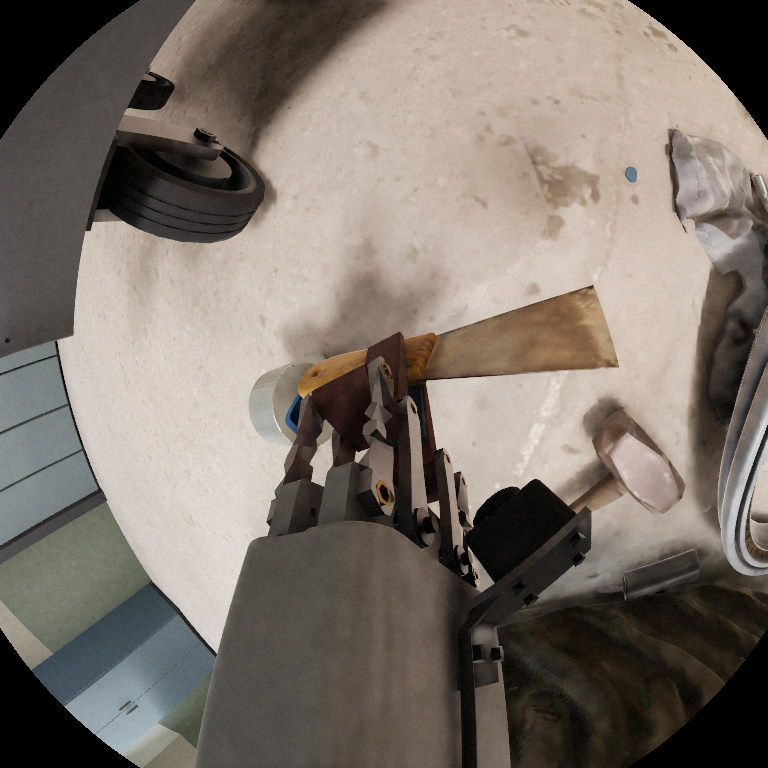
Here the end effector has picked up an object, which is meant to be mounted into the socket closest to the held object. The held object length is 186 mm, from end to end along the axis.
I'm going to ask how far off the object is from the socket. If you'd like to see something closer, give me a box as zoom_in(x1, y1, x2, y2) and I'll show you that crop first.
zoom_in(240, 300, 500, 560)
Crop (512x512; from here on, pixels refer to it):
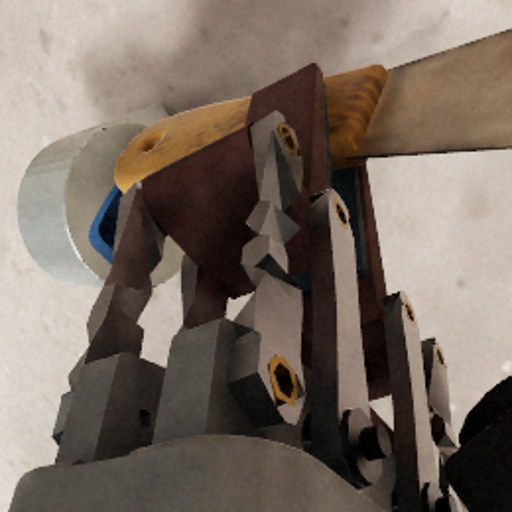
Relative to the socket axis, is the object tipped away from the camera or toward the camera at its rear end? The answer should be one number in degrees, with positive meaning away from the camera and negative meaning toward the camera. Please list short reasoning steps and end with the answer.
If it were straight, the object would be seen about 36° from end-on
It's seen about 39° from end-on
Its rear end leans 39 - 36 = 3° away from the camera, so its leading end points toward the camera
Answer: 3
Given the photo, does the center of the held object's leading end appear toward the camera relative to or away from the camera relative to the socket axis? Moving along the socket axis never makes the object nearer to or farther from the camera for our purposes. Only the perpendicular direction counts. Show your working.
Leading end at (135, 166), socket at (137, 206)
Gap along the axis ≈ 6.9 mm
Pushed straight in, it lands at (124, 168)
Its miss has a component of 8.0 px toward the camera
Scale that way ≈ 2.17 px/mm
Offset = 8.0 / 2.17 = 3.7 mm
Answer: Toward
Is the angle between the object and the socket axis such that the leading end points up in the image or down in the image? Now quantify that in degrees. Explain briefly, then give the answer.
Leading end at (135, 166)
50 mm back along its center line: (236, 142)
If it were straight, that would be at (232, 150)
The difference has a component of 7.4 px up in the image
At about 3.29 px/mm, that's 7.4 / 3.29 = 2.2 mm
Its rear end leans asin(2.2 / 50) = 3° that way, so its leading end points down in the image
Answer: 3° down
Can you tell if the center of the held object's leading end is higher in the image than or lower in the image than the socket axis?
Higher
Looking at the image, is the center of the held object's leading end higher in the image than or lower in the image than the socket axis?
Higher
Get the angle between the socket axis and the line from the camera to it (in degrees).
36
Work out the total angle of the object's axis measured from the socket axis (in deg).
4
